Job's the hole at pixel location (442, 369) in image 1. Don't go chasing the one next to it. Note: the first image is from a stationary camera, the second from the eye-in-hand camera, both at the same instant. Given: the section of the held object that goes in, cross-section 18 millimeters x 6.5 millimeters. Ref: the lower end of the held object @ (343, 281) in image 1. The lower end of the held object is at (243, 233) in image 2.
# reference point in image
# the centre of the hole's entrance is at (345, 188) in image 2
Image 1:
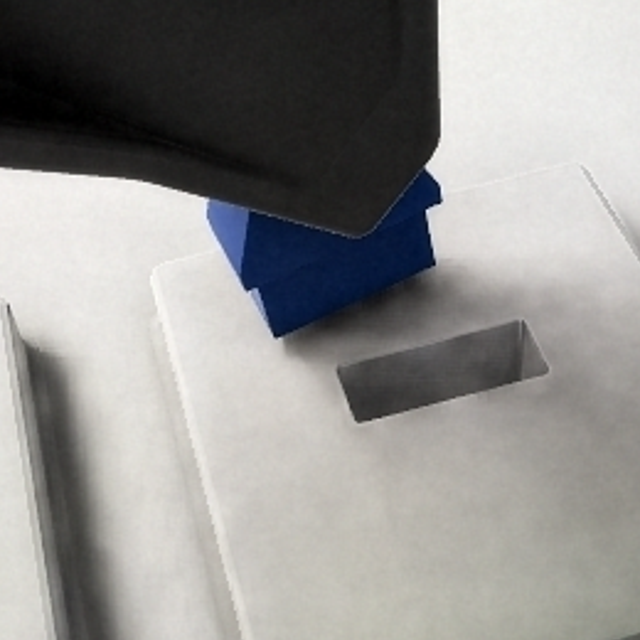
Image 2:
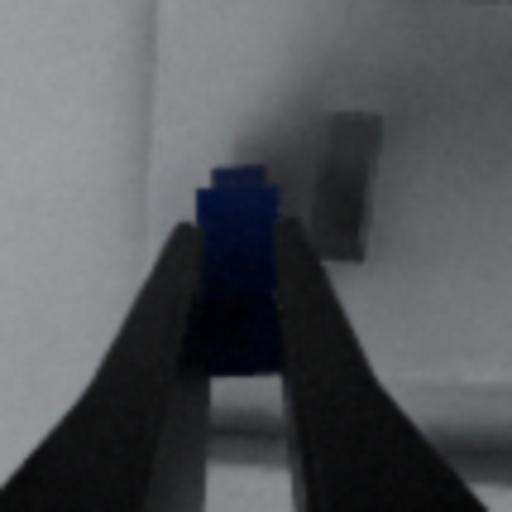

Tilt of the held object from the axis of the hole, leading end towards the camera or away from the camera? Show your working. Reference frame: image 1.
If it were straight, the held object would be seen about 45° from end-on
It's seen about 42° from end-on
Its tail end leans 45 - 42 = 3° towards the camera, so its leading end points away from the camera
Answer: Away
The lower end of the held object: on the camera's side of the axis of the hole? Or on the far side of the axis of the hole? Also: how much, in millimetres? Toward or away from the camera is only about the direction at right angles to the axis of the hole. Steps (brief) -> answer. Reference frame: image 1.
Image 1: leading end at (343, 281), hole at (442, 369)
Image 2: leading end at (243, 233), hole at (345, 188)
Let g be the gap along the axis, d the offset away from image 1's camera, and s the offset to the right in image 1
s ≈ -9.2 mm
In image 1 it looks 9.2 mm out along the axis: 0.66 g + 0.75 d + 0.04 s = 9.2
In image 2 it looks 2.6 mm out along the axis: 0.28 g - 0.52 d - 0.81 s = 2.6
Solving: g = 2.4 mm, d = 10.6 mm
Answer: Far side, 10.6 mm
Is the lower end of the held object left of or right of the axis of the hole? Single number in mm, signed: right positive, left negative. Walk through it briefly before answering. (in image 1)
Leading end at (343, 281), hole at (442, 369)
Gap along the axis ≈ 2.5 mm
Pushed straight in, it lands at (345, 298)
Its miss has a component of 91.6 px left
Scale that way ≈ 10.0 px/mm
Offset = 91.6 / 10.0 = 9.2 mm
Answer: -9.2
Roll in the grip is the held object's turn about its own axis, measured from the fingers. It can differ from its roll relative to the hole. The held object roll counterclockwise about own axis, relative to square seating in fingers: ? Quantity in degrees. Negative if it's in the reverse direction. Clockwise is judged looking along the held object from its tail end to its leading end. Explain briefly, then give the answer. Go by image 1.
Across its leading end, its midline runs from (263, 318) to (422, 244)
Square in the fingers, that would run from (263, 317) to (422, 245)
So it's rolled about 0°
Answer: 0
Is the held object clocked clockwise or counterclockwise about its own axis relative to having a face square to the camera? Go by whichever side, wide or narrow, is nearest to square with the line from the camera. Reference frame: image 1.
Counterclockwise
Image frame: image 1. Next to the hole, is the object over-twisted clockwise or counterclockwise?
counterclockwise
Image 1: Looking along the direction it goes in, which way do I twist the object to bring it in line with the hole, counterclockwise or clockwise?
Twist it 8° clockwise.
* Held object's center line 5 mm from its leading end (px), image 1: (334, 248)
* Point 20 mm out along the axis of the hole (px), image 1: (437, 218)
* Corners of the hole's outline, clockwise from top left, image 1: (335, 366), (523, 318), (551, 372), (356, 423)
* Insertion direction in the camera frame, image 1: [0.09, 0.68, 0.72]
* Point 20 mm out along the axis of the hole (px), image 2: (356, 238)
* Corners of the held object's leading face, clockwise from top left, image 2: (212, 167), (265, 164), (271, 295), (222, 298)
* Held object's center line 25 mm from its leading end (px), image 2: (242, 333)
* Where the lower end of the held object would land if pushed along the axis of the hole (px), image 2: (243, 227)
